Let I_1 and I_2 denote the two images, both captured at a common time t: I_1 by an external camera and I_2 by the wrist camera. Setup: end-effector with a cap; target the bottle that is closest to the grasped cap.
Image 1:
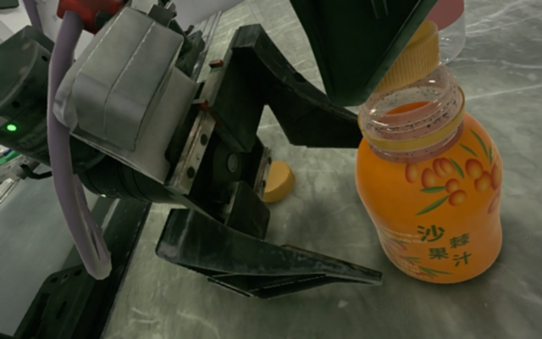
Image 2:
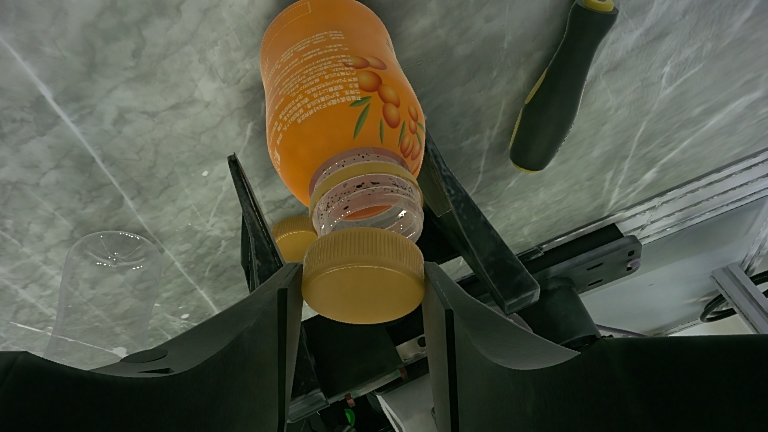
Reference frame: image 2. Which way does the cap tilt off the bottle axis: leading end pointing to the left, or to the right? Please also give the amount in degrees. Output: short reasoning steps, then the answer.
Leading end at (364, 264)
10 mm back along its center line: (363, 289)
If it were straight, that would be at (370, 289)
The difference has a component of 6.3 px to the left
At about 3.08 px/mm, that's 6.3 / 3.08 = 2.0 mm
Its rear end leans asin(2.0 / 10) = 12° that way, so its leading end points to the right
Answer: Right, 12 degrees
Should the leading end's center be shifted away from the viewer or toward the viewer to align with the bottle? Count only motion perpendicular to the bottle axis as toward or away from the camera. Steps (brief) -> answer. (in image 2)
Image 2: leading end at (364, 264), bottle at (374, 236)
Image 1: leading end at (383, 70), bottle at (402, 86)
Let g be the gap along the axis, d the offset away from image 2's camera, and s the offset to the right in image 2
s ≈ -5.5 mm
In image 2 it looks 8.1 mm out along the axis: 0.81 g + 0.58 d + 0.01 s = 8.1
In image 1 it looks -5.4 mm across the axis (right is positive): -0.99 d - 0.15 s = -5.4
Solving: g = 5.6 mm, d = 6.3 mm
Answer: Toward
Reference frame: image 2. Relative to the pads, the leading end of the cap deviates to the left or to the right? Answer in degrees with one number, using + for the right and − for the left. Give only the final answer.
0
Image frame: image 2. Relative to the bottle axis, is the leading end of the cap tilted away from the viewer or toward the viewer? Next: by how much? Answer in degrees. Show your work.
If it were straight, the cap would be seen about 58° from end-on
It's seen about 56° from end-on
Its rear end leans 58 - 56 = 2° toward the viewer, so its leading end points away from the viewer
Answer: Away, 2 degrees
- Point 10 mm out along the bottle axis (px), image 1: (397, 64)
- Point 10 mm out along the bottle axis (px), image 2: (380, 261)
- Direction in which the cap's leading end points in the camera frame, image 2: [-0.02, -0.76, 0.65]
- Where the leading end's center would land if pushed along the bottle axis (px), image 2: (360, 251)
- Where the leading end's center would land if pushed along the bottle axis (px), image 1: (386, 82)
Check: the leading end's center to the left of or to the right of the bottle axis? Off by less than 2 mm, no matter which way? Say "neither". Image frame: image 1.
Left
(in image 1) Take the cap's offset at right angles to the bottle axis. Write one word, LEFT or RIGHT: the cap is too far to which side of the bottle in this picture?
LEFT
